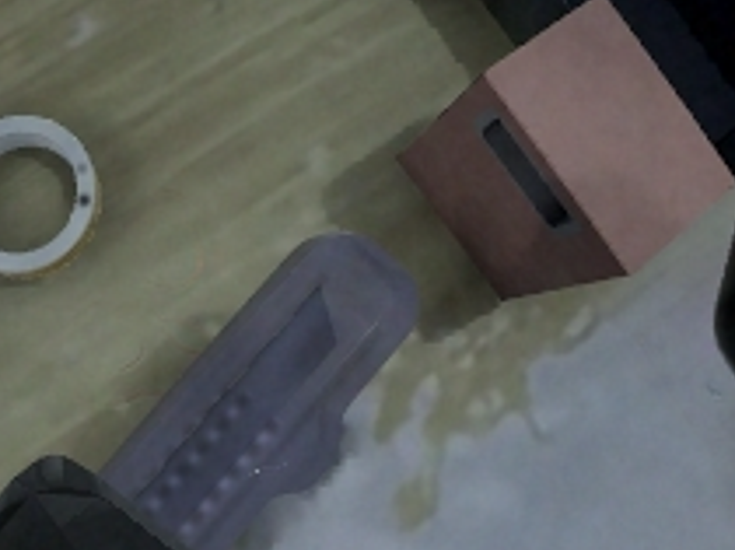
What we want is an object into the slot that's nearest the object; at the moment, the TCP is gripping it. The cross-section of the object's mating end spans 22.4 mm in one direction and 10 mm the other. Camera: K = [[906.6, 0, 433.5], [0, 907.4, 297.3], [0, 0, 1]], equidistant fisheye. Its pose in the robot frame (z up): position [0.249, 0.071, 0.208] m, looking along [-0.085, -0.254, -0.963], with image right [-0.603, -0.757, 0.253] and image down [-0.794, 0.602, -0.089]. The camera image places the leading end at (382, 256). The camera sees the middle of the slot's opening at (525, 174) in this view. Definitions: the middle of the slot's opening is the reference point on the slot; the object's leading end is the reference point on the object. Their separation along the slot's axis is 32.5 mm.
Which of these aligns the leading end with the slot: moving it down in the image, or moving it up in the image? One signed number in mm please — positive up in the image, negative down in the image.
-3.9
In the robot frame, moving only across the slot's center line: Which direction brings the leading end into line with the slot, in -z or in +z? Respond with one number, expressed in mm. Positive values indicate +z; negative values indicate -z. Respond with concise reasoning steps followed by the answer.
Move down in the image ≈ 3.9 mm, along [-1.00, 0.00, 0.03]
Move away from the camera ≈ 6.8 mm, along [-0.03, 0.00, -1.00]
z: 3.9 × 0.03 + 6.8 × -1.0 = -6.7 mm
Final answer: -6.7
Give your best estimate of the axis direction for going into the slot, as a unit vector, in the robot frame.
[0.00, -1.00, 0.00]
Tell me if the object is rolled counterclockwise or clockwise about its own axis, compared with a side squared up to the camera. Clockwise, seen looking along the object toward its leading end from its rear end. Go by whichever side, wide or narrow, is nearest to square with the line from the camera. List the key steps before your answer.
Across its leading end, its midline runs from (353, 226) to (410, 285)
Square to the camera, that would run from (349, 227) to (415, 285)
So it's rolled about 20° clockwise
Final answer: Clockwise
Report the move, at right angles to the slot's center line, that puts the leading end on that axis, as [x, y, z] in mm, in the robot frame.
[-4.1, 0.0, -6.7]
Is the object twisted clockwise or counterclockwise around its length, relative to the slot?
Clockwise
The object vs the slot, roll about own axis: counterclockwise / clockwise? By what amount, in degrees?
15° clockwise
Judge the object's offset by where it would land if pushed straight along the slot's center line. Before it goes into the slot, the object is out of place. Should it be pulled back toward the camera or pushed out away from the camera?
Pushed out
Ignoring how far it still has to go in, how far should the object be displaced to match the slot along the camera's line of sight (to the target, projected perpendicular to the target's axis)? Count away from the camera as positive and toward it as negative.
+6.8 mm
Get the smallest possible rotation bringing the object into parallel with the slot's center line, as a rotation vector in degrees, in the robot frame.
[-1, 0, -11]
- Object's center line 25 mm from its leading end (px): (284, 370)
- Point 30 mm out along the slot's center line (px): (400, 271)
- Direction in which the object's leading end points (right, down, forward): [0.62, -0.74, 0.25]
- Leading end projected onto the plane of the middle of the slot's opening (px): (524, 148)
